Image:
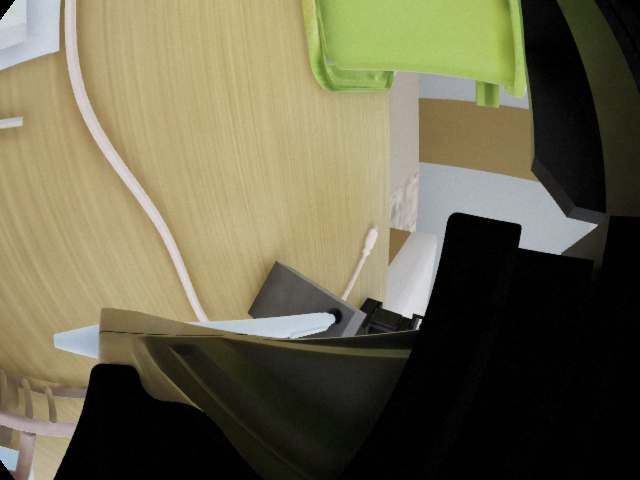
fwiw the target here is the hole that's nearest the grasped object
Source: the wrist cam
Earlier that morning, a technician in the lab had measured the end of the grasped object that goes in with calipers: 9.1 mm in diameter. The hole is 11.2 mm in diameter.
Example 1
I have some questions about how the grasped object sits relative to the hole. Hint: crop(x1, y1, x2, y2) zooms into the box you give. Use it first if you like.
crop(260, 260, 360, 360)
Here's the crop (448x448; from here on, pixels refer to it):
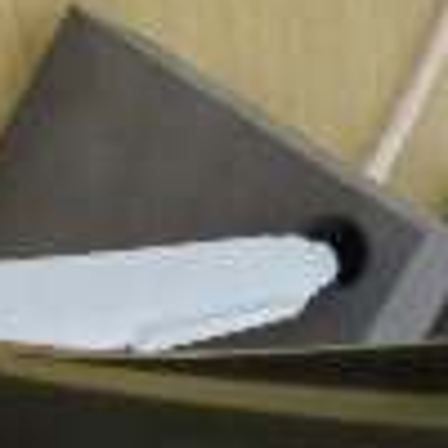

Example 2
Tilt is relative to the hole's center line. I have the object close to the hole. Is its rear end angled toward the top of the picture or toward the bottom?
Bottom

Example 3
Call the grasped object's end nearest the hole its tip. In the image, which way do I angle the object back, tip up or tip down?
Tip down

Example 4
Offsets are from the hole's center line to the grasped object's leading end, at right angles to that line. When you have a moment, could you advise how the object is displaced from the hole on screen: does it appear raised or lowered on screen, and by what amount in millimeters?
Lowered, 2 mm

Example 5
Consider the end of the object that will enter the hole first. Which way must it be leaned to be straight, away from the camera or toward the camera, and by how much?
Toward the camera, 2°

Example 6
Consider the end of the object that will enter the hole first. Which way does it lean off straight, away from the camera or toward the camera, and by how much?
Away from the camera, 2°

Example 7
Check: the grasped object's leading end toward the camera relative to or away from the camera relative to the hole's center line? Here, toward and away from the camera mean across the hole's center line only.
Away

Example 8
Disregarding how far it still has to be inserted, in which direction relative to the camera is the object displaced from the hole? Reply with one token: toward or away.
away
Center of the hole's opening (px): [330, 252]
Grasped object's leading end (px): [316, 264]
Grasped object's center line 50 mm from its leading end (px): [122, 297]
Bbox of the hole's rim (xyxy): [295, 214, 366, 290]
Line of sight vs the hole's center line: 25 degrees
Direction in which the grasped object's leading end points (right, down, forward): [0.44, 0.19, 0.88]
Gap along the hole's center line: 0.2 cm
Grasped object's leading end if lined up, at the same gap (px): [326, 251]
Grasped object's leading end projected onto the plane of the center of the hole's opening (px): [321, 264]
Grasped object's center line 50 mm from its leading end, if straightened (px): [118, 237]
